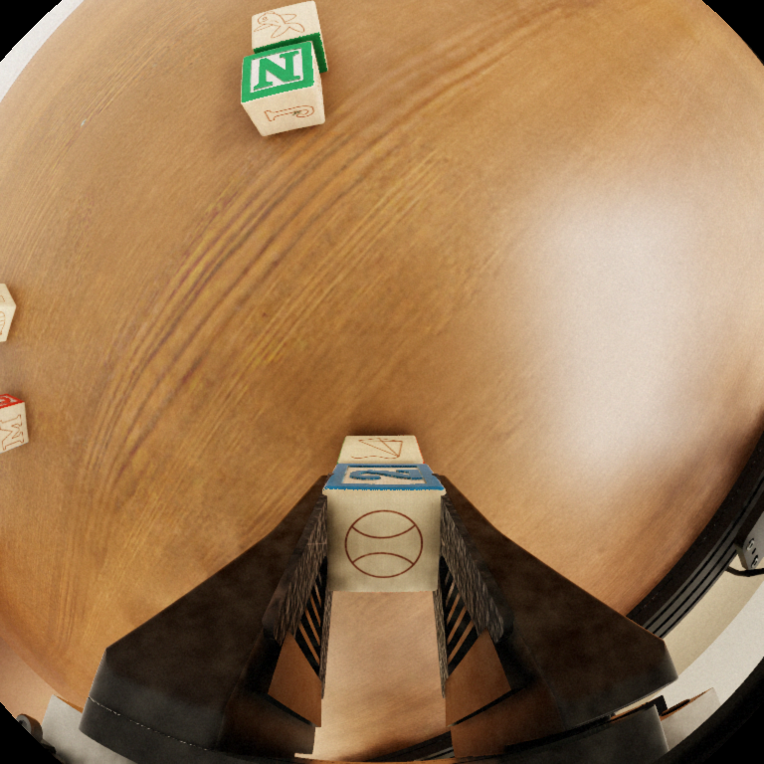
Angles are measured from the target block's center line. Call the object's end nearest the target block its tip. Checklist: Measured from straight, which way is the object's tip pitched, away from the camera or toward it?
The tip is pitched 10° away from the camera.
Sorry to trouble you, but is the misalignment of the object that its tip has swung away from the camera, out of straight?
Yes
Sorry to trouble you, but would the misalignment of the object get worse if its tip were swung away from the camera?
Yes
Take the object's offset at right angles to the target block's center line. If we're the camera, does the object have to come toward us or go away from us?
away from us
